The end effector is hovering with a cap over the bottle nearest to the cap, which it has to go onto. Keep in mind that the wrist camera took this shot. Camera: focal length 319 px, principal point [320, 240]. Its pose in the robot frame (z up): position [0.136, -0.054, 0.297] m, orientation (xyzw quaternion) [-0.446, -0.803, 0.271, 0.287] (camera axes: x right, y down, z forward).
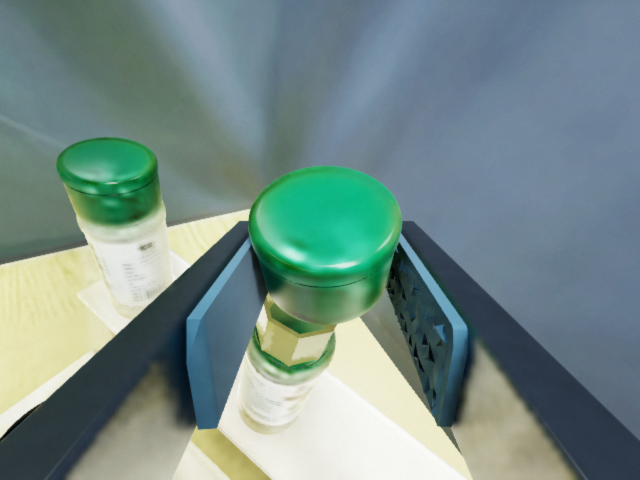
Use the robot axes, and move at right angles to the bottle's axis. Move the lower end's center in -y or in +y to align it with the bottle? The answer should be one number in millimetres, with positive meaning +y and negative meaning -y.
-3.8

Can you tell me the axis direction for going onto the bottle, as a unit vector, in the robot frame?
[0.00, 0.00, -1.00]

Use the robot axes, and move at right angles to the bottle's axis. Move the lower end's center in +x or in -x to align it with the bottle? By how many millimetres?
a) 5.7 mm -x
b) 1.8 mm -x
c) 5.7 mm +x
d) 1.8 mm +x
b

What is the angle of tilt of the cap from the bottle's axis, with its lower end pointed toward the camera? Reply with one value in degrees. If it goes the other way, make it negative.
-8

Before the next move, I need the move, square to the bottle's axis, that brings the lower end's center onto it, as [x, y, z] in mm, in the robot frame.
[-1.8, -3.8, 0.0]

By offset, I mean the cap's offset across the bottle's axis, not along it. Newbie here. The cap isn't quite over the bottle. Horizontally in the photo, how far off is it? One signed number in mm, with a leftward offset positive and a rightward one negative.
-3.3 mm

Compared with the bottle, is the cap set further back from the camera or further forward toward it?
Further forward

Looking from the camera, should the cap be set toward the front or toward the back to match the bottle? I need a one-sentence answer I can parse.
It should be set toward the back.

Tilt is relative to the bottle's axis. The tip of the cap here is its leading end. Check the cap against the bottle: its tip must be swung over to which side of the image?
Left

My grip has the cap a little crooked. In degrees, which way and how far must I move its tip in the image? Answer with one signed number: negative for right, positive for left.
13°
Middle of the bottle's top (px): [304, 298]
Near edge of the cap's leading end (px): [309, 324]
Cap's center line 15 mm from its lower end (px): [325, 233]
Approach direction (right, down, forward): [-0.22, 0.69, 0.69]
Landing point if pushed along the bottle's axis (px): [311, 308]
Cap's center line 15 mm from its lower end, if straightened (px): [340, 230]
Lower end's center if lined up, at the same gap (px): [317, 258]
